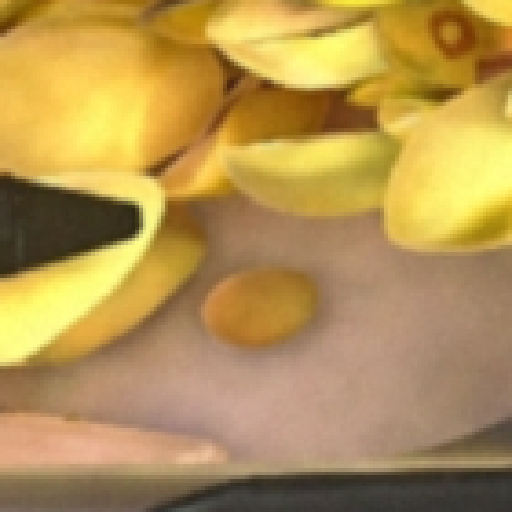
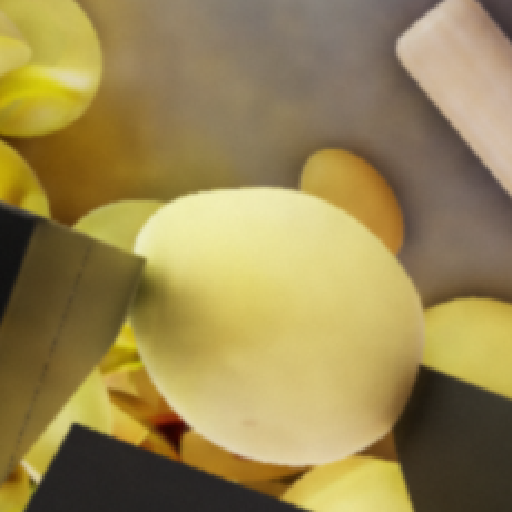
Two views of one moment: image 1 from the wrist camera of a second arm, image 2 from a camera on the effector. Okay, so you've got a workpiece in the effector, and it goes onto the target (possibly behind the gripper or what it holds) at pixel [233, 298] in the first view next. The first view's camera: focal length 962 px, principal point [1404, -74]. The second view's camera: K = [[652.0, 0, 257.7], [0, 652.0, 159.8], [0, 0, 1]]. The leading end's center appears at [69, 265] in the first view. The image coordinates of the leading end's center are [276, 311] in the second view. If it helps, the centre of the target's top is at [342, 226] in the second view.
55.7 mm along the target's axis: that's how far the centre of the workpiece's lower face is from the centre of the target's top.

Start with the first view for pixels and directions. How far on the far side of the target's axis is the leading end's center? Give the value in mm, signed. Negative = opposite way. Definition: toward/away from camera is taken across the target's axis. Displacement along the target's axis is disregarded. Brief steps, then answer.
The first view: leading end at [69, 265], target at [233, 298]
The second view: leading end at [276, 311], target at [342, 226]
Let g be the gap along the axis, d the offset away from the first view's camera, and s the offset downward in the first view
s ≈ 0.5 mm
In the first view it looks 39.2 mm out along the axis: 0.78 g + 0.62 d = 39.2
In the second view it looks -5.8 mm across the axis (right is positive): 0.84 d + 0.54 s = -5.8
Solving: g = 56.0 mm, d = -7.2 mm
So: -7.2

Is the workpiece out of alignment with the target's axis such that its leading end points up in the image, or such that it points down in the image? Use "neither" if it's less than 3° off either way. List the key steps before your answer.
Leading end at [69, 265]
10 mm back along its center line: [27, 256]
If it were straight, that would be at [31, 257]
The difference has a component of 0.5 px up in the image
At about 4.38 px/mm, that's 0.5 / 4.38 = 0.1 mm
Its rear end leans asin(0.1 / 10) = 1° that way, so its leading end points down in the image
So: neither

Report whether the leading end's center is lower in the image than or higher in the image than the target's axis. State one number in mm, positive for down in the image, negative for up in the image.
0.5

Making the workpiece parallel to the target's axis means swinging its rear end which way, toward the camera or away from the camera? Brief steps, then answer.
If it were straight, the workpiece would be seen about 56° from end-on
It's seen about 70° from end-on
Its rear end leans 70 - 56 = 14° away from the camera, so its leading end points toward the camera
So: toward
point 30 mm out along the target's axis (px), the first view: [142, 279]
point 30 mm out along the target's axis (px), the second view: [320, 277]
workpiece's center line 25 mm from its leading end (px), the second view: [259, 409]
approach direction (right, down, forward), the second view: [0.30, -0.35, 0.89]
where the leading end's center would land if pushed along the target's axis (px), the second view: [329, 206]
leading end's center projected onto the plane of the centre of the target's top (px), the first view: [248, 303]

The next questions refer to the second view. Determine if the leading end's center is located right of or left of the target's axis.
left

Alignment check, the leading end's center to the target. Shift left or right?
right
